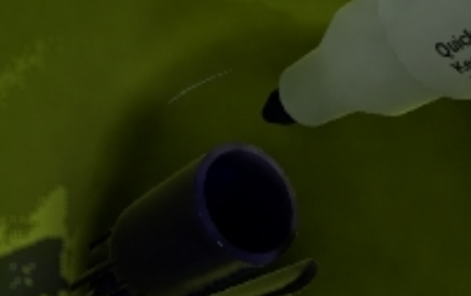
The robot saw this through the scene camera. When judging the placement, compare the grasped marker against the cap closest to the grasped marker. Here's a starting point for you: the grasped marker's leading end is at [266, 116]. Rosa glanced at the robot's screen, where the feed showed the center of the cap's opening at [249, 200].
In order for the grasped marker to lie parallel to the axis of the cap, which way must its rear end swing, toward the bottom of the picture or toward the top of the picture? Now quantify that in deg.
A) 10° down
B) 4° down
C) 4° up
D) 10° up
C
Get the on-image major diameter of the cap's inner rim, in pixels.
109 px
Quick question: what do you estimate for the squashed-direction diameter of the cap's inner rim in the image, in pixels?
81 px
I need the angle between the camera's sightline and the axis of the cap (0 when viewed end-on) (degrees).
39°
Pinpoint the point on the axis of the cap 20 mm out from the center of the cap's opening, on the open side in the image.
[350, 143]
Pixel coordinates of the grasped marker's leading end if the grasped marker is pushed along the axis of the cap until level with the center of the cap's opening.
[215, 149]
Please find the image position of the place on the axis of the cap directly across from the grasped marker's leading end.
[302, 170]
